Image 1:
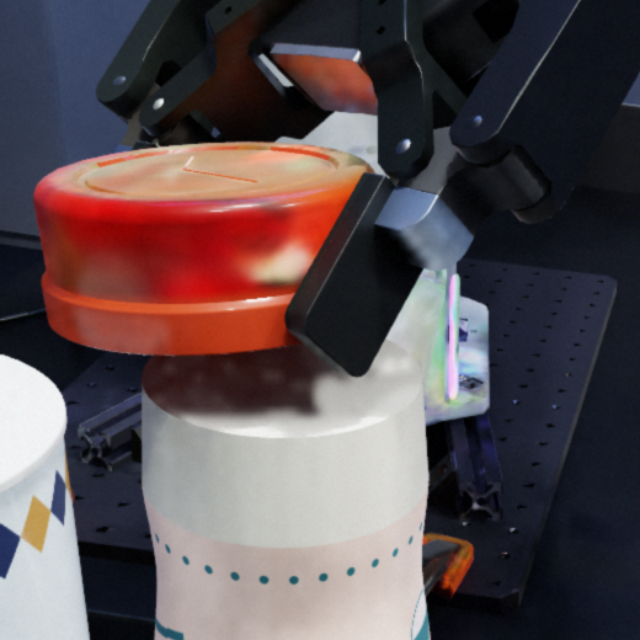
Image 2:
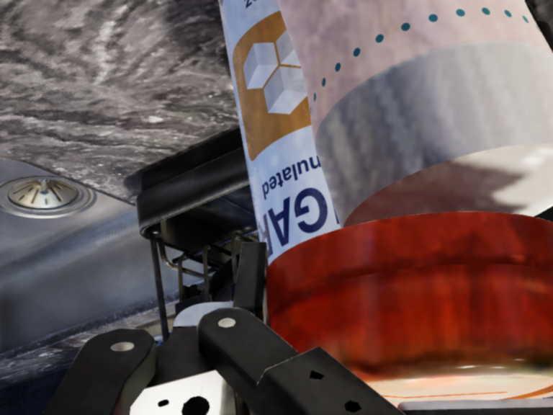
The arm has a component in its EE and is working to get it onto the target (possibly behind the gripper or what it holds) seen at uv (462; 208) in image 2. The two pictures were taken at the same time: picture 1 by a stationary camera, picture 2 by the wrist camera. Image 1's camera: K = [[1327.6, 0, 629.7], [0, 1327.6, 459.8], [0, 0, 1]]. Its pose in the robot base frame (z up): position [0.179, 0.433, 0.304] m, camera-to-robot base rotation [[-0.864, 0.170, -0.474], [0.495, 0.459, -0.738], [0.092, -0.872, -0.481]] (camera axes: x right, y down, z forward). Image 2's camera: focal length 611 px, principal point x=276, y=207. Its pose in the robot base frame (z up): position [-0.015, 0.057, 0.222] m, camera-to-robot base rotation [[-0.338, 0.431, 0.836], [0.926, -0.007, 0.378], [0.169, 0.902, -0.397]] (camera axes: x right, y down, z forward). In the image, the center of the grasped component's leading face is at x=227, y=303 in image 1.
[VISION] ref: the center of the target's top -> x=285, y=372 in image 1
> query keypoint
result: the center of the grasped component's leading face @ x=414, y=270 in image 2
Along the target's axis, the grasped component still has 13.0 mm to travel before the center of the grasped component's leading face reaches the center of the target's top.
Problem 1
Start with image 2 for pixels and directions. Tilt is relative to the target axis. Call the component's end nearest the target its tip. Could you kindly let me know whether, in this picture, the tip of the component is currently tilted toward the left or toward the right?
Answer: The tip is tilted toward the right.
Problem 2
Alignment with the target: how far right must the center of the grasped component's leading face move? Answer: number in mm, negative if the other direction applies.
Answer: 15.6
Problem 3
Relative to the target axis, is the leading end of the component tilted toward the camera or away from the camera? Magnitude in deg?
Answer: Away, 3°
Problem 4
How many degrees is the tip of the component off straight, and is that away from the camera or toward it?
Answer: 3°, away from the camera
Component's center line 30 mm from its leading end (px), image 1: x=211, y=171
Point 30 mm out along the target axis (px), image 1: x=280, y=248
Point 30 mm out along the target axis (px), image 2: x=498, y=322
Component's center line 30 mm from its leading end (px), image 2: x=431, y=394
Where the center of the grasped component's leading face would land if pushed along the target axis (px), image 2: x=401, y=223
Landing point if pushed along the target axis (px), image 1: x=230, y=355
